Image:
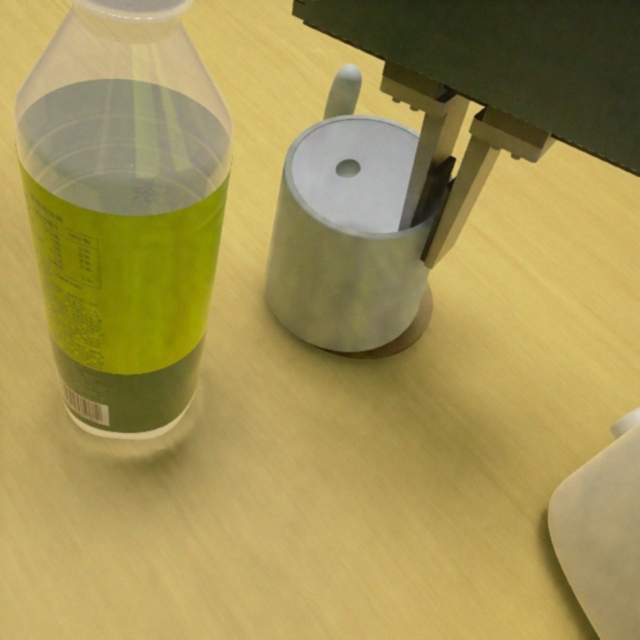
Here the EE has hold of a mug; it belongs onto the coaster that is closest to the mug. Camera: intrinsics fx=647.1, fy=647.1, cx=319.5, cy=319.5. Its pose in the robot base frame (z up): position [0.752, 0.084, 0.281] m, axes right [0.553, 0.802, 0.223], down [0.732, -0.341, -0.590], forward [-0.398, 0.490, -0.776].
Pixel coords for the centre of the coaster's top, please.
[351, 284]
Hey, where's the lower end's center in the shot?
[342, 285]
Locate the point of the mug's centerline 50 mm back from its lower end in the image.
[356, 228]
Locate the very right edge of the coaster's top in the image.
[432, 316]
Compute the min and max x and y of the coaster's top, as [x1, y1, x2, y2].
[266, 222, 432, 356]
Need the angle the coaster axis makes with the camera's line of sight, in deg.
43°
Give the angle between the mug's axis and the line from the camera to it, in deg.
36°
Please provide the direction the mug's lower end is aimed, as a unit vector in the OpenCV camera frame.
[-0.11, 0.53, 0.84]
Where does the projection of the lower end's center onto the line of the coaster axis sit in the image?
[354, 276]
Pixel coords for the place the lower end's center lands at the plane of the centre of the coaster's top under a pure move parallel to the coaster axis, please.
[339, 292]
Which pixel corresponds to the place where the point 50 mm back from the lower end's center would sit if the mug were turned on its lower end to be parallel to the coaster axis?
[367, 223]
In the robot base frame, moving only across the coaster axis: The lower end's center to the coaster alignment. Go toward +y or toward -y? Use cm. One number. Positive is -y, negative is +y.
-1.04
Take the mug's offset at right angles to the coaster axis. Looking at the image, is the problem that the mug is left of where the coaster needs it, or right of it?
It's left of it.
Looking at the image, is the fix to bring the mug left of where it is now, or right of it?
The fix is to bring it right.
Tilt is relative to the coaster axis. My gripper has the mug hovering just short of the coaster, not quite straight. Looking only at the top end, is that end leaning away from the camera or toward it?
Toward the camera.
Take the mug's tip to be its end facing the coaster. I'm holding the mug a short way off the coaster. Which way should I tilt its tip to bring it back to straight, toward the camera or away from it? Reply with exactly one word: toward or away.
toward
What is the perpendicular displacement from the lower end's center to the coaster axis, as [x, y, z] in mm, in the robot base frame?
[-2.3, 10.4, 0.0]
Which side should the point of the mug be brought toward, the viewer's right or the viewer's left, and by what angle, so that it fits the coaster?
The viewer's left, 5°
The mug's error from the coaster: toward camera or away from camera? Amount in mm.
Toward camera, 9.7 mm.
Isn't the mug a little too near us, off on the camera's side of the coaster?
Yes
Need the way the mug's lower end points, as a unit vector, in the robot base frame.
[0.00, 0.14, -0.99]
